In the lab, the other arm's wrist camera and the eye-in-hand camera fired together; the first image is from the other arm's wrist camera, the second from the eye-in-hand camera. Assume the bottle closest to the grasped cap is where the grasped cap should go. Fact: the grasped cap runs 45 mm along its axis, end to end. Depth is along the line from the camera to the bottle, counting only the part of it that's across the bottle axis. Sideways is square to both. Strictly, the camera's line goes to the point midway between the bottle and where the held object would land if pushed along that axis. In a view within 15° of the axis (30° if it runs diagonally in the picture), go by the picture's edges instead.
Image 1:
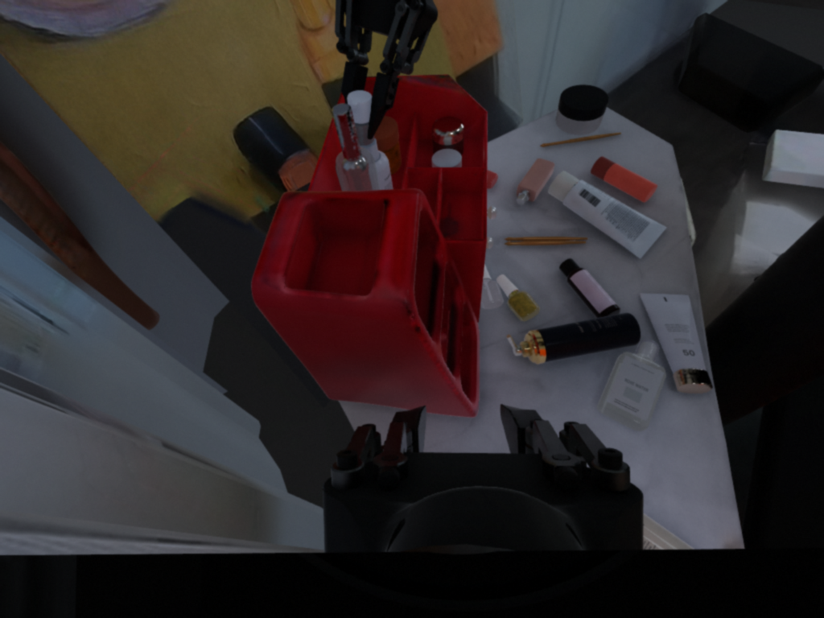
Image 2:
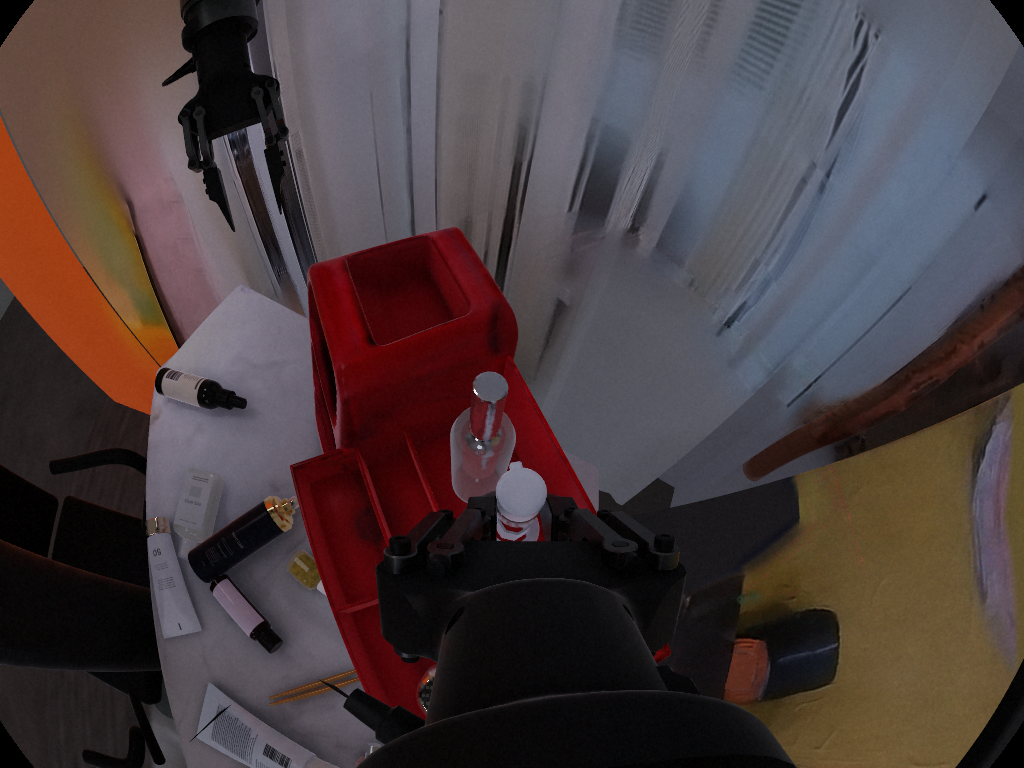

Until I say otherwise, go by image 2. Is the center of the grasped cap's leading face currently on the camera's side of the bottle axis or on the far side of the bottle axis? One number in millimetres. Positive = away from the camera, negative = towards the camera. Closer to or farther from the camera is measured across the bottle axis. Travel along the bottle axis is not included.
5
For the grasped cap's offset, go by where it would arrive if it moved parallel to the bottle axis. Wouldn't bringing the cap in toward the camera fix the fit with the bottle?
Yes
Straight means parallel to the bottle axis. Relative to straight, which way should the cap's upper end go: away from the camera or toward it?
Its upper end should go away from the camera.
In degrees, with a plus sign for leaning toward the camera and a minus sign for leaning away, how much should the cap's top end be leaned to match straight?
-7.7°
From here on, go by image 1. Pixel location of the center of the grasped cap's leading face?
(362, 139)
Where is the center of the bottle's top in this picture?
(367, 142)
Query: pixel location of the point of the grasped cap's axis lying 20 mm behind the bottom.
(361, 120)
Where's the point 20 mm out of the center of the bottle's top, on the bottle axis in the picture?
(363, 124)
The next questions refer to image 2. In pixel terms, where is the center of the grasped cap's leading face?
(517, 506)
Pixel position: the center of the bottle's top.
(514, 518)
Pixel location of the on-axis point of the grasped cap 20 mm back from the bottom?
(519, 500)
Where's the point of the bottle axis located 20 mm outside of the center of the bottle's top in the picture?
(519, 509)
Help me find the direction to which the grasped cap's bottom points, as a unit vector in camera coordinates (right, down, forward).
[-0.03, 0.43, 0.90]
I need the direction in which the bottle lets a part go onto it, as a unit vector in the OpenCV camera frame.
[-0.12, 0.52, 0.85]
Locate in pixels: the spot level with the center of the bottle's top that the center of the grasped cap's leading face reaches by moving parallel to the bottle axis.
(515, 509)
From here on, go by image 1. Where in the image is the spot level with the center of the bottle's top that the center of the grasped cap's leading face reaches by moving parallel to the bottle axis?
(363, 145)
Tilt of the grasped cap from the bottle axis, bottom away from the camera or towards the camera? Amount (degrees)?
1.4 deg towards
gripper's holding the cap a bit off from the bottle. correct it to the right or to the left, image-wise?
to the right
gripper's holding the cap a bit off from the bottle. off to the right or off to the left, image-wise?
to the left
